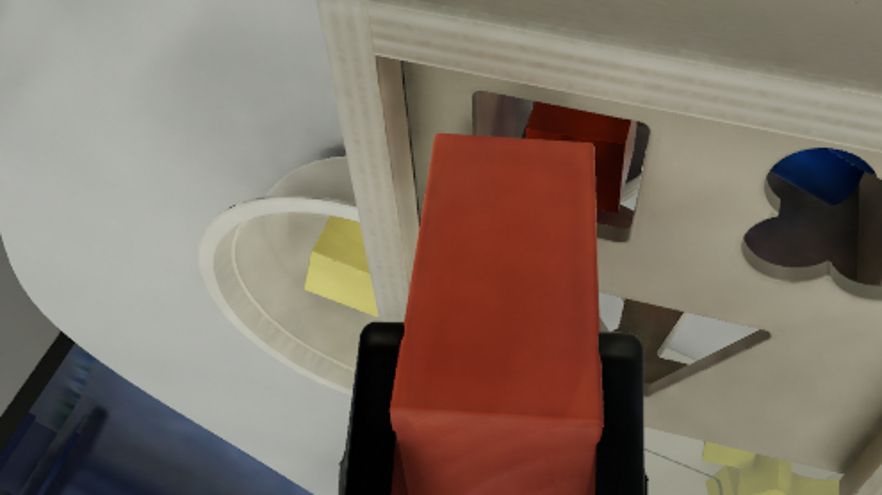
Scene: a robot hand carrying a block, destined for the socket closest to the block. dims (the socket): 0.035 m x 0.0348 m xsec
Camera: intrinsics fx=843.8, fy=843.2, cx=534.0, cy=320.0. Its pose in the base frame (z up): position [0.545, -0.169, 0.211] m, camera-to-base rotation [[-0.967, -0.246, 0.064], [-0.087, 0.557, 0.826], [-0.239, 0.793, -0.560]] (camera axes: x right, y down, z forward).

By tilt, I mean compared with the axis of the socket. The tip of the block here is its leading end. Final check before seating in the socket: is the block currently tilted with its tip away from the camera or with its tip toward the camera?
It is tilted with its tip 8° away from the camera.

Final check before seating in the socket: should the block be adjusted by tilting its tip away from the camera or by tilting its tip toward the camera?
It should be adjusted by tilting its tip 8° toward the camera.

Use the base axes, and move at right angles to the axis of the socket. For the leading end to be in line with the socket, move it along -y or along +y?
+y

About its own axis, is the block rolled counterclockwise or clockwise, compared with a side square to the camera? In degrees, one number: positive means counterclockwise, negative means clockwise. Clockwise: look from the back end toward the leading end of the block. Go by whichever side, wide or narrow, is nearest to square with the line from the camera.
1

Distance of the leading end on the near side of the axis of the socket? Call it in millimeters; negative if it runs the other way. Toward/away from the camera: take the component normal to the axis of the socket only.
4

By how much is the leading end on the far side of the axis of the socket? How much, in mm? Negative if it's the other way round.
-4

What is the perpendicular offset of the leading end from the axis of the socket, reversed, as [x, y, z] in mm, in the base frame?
[-5.9, 5.0, 0.0]

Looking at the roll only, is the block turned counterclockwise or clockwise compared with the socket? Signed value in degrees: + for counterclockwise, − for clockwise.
0

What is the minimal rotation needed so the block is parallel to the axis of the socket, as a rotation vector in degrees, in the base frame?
[-6, 12, 0]

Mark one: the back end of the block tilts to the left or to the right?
right

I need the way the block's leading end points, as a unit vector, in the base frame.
[0.20, 0.10, -0.97]

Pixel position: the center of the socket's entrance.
(555, 172)

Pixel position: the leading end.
(512, 196)

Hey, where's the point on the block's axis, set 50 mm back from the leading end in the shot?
(497, 414)

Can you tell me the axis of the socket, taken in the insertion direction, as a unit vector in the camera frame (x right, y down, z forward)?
[0.24, -0.79, 0.56]

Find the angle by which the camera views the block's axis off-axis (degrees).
42°

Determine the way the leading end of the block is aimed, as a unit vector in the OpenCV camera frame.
[0.03, -0.76, 0.64]

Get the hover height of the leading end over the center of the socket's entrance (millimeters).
14 mm

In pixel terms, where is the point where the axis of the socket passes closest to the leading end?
(539, 220)

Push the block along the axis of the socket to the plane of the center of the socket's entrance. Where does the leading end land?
(529, 147)
